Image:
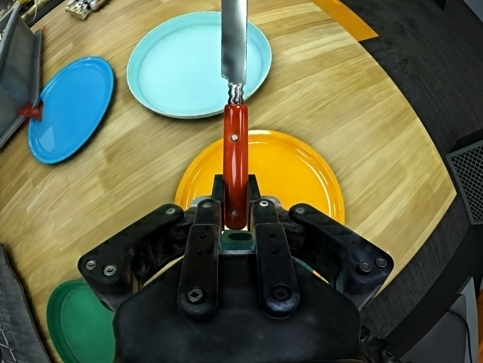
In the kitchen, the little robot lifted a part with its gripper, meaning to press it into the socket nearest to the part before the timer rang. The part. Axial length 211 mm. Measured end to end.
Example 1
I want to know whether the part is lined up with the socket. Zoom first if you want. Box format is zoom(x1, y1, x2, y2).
zoom(170, 150, 290, 270)
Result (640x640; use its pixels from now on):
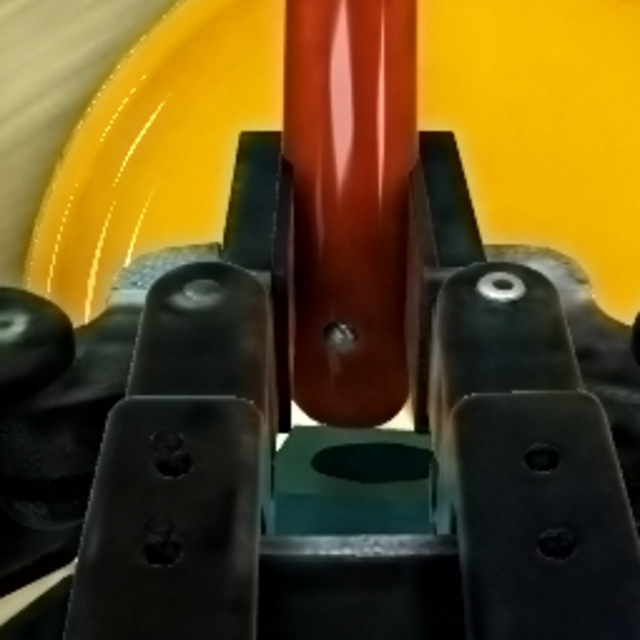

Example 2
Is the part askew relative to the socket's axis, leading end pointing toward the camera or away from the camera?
Away

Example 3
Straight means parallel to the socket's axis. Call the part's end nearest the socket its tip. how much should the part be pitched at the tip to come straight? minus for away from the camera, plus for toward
+13°

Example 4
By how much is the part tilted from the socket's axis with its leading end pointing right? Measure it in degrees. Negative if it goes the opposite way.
0

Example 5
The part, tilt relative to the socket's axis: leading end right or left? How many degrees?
0°

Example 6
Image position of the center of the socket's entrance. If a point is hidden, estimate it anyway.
[378, 462]

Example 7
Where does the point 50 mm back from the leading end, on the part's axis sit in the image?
[348, 67]

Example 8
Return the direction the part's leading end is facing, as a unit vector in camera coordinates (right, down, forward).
[-0.01, 0.94, 0.35]

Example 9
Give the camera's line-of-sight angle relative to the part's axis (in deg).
57°

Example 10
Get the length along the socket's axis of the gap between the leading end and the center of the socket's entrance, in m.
0.0060 m

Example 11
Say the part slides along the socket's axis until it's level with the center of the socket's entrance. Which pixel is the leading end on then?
[350, 462]

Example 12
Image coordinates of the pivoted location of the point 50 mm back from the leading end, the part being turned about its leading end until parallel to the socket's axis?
[346, 53]

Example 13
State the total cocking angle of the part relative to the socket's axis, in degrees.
13°
